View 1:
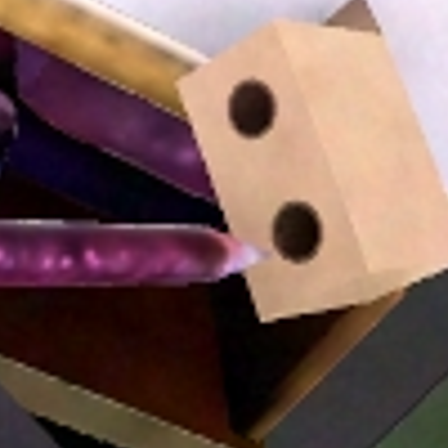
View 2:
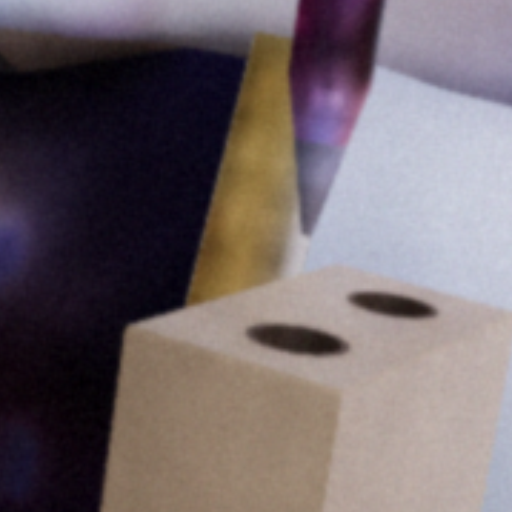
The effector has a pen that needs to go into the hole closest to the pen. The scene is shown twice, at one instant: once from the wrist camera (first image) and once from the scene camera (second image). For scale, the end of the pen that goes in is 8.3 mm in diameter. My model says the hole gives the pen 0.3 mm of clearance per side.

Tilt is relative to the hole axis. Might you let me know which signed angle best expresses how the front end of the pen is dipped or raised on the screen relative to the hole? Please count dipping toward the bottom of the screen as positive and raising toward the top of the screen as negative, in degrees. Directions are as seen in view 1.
+4°

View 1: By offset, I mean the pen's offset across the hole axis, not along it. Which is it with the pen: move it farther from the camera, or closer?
Move it farther from the camera, 1.9 mm.

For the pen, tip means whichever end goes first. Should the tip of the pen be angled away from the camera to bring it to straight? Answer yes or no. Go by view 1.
yes

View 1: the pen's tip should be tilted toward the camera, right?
no

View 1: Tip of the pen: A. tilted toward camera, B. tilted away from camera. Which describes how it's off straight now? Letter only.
A

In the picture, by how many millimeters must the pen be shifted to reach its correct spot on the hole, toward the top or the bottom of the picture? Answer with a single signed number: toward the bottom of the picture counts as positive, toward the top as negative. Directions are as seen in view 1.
-3.2 mm

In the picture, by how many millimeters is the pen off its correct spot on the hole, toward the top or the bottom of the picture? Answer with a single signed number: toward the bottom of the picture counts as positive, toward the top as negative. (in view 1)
+3.2 mm
